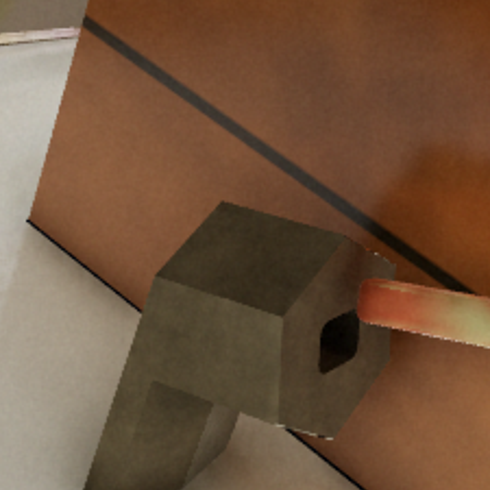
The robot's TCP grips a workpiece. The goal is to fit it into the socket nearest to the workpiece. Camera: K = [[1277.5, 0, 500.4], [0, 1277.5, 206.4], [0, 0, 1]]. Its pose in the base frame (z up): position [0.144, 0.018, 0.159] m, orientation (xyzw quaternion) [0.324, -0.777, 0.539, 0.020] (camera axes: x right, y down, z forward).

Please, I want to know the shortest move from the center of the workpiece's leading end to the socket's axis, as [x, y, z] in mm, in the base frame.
[-2.5, 1.9, -6.9]

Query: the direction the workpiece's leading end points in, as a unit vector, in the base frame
[0.92, 0.15, -0.37]

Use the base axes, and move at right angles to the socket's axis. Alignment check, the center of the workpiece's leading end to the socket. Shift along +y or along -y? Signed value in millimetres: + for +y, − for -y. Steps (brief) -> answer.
Move down in the image ≈ 7.4 mm, along [-0.30, 0.44, -0.84]
Move farther from the camera ≈ 1.6 mm, along [-0.15, -0.90, -0.42]
y: 7.4 × 0.44 + 1.6 × -0.9 = 1.8 mm
Answer: +1.8

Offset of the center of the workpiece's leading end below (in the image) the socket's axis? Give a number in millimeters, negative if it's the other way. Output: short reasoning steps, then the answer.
Leading end at [361, 298], socket at [339, 340]
Gap along the axis ≈ 2.3 mm
Pushed straight in, it lands at [349, 294]
Its miss has a component of 47.2 px up in the image
Scale that way ≈ 6.35 px/mm
Offset = 47.2 / 6.35 = 7.4 mm
Answer: -7.4

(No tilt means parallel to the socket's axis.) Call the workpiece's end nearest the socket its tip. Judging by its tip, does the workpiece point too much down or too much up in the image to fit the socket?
down

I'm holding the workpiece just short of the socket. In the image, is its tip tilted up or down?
Down

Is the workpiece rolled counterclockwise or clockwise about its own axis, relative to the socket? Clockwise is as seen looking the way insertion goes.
clockwise

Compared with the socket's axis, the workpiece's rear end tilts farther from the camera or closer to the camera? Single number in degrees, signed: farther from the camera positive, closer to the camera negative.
+7

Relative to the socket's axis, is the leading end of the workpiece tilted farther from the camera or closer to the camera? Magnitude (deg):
7° closer

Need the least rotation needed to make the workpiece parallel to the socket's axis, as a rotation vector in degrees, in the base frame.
[-3, -2, -8]
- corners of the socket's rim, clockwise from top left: [321, 324], [360, 305], [357, 356], [318, 377]
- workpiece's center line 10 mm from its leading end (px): [419, 309]
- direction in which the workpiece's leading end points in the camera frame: [-0.94, -0.15, 0.32]
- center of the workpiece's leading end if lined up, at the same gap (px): [351, 344]
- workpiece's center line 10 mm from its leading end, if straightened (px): [414, 314]
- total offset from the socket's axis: 7.6 mm
